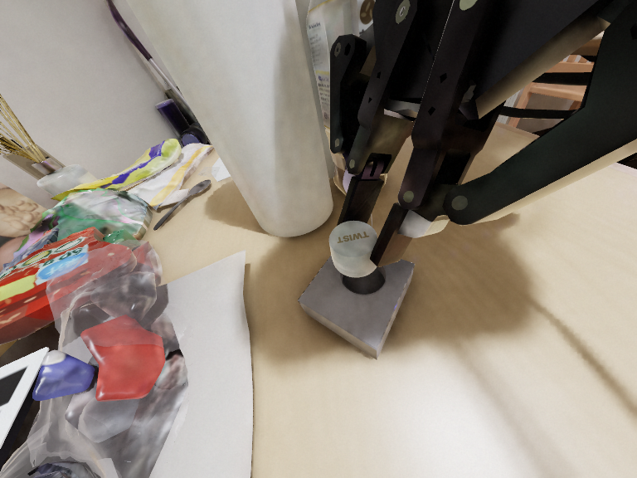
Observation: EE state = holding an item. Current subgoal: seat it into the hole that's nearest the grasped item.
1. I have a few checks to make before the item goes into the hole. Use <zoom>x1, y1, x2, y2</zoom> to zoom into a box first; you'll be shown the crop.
<zoom>320, 230, 420, 330</zoom>
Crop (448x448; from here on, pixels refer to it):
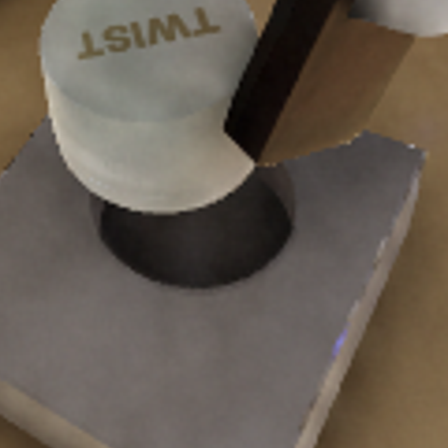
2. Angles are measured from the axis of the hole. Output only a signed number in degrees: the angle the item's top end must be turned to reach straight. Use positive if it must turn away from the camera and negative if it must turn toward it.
4
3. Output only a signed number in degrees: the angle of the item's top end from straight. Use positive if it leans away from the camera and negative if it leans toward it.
-4
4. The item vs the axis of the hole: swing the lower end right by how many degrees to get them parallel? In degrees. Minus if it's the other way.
0
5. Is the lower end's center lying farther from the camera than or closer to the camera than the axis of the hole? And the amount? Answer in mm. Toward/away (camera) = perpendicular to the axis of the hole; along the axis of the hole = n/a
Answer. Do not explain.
3.7 mm farther
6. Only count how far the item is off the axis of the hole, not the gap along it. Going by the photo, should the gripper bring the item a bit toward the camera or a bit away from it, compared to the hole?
A bit toward the camera, 3.7 mm.
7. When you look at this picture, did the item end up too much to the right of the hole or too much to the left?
left
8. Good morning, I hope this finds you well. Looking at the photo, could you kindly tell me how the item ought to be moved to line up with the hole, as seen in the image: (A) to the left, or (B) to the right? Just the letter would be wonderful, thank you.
B
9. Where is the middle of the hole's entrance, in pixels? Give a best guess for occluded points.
[189, 195]
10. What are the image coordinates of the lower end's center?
[158, 120]
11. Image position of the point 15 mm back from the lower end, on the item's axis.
[151, 62]
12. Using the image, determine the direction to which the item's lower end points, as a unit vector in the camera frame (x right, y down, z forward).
[0.21, 0.62, 0.76]
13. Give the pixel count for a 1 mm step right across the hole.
6.2
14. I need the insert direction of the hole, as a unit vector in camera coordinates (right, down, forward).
[0.22, 0.67, 0.71]
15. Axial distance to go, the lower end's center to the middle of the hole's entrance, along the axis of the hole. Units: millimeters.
16.5 mm
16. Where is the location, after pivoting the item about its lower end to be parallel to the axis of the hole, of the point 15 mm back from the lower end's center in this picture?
[150, 57]
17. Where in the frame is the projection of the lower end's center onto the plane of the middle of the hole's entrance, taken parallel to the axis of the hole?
[166, 178]
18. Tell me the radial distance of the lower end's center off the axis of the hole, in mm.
5.1
